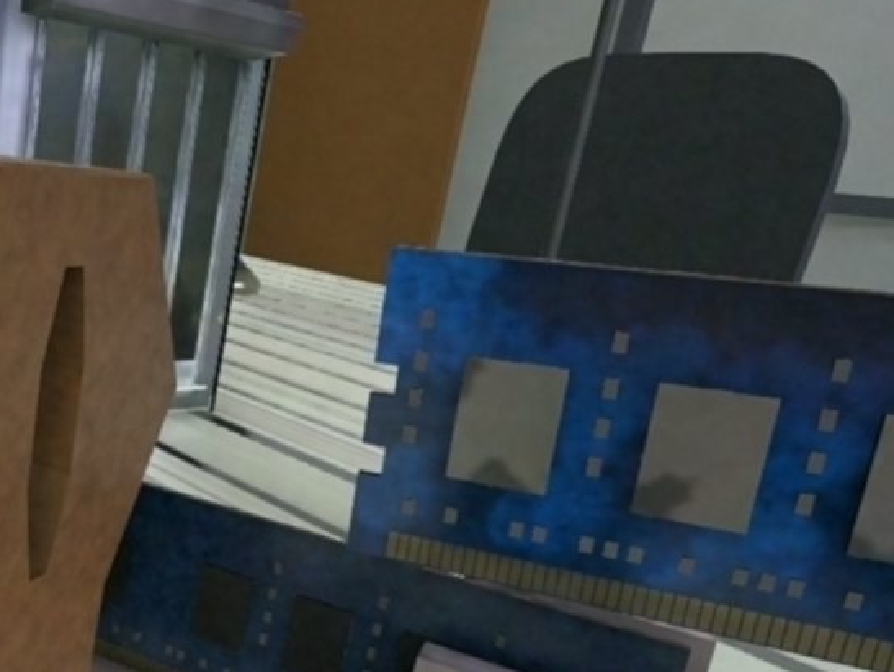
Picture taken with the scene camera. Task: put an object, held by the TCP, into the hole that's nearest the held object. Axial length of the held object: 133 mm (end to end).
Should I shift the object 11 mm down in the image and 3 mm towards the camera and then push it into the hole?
Not yet. Tilt the object's rear end 4 deg down in the image and 3 deg towards the camera, pivoting on its leading end. Then make that move, and push it straight in.

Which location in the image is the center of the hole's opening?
x=55, y=428

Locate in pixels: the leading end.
x=369, y=401

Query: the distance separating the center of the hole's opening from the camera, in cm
10.5 cm

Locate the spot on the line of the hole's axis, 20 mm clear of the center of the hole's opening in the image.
x=224, y=477

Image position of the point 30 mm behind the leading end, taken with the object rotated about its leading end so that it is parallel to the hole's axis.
x=737, y=486

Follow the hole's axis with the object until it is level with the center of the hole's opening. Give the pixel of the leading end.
x=93, y=338
